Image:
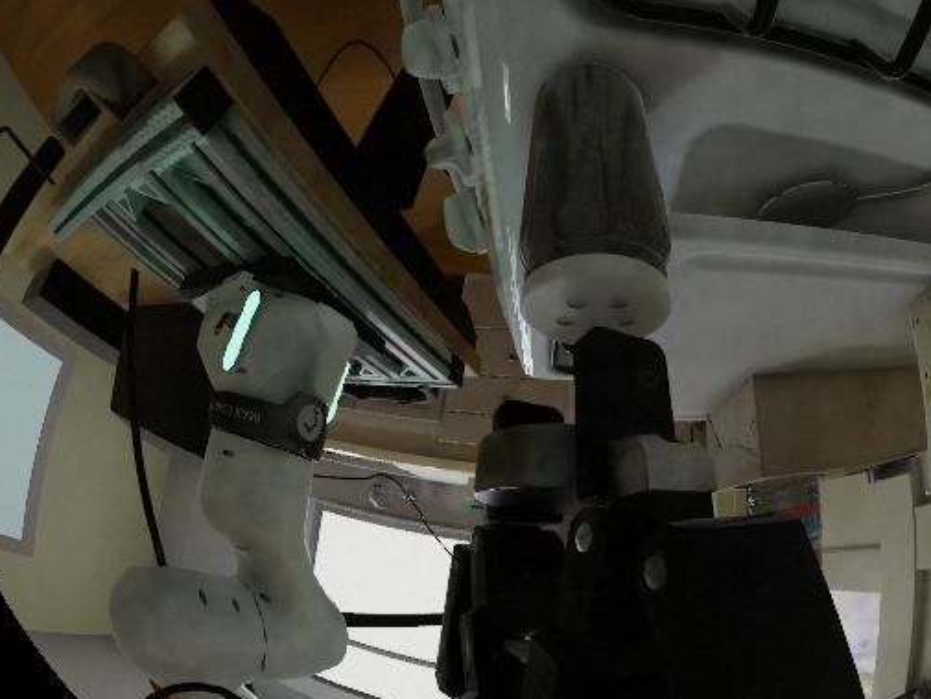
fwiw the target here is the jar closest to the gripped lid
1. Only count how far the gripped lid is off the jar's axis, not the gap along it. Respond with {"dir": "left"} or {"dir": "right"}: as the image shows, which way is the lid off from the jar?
{"dir": "left"}
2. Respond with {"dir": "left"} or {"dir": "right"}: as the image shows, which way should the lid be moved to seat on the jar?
{"dir": "right"}
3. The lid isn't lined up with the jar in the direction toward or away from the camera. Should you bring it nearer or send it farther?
Nearer
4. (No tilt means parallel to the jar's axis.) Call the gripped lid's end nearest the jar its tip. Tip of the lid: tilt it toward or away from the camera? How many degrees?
Toward, 6°
